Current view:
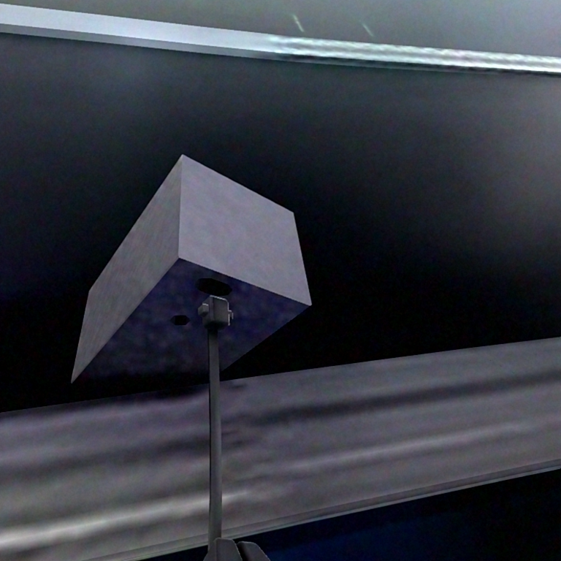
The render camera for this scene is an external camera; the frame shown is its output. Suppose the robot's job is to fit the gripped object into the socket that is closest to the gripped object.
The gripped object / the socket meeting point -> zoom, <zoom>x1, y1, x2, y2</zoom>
<zoom>110, 210, 310, 410</zoom>
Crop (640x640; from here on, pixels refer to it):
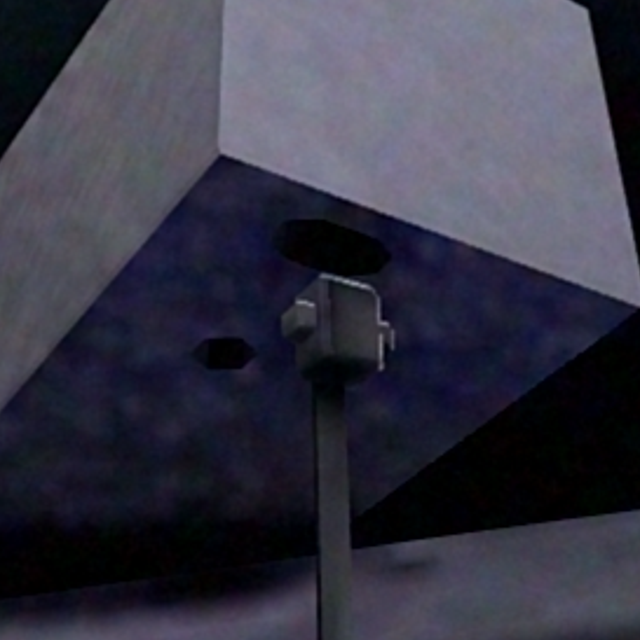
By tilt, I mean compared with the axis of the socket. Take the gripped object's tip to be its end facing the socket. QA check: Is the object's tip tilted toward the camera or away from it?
The tip is tilted 2.3° toward the camera.
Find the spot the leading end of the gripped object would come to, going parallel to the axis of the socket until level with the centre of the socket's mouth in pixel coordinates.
(335, 240)
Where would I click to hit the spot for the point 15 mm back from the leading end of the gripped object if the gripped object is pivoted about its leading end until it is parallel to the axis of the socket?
(341, 424)
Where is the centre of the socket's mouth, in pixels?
(330, 249)
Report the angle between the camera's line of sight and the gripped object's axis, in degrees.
57.3
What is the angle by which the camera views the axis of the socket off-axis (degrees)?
53.3
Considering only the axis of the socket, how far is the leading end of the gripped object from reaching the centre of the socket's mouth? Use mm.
5.9 mm
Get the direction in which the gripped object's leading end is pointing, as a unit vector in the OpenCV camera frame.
[-0.08, -0.82, 0.57]
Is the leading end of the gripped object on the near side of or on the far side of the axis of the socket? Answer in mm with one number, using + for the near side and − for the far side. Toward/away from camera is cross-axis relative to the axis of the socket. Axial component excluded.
1.4
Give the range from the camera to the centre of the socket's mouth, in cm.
13.3 cm
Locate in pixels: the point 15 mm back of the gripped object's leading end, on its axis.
(335, 427)
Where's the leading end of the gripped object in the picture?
(337, 288)
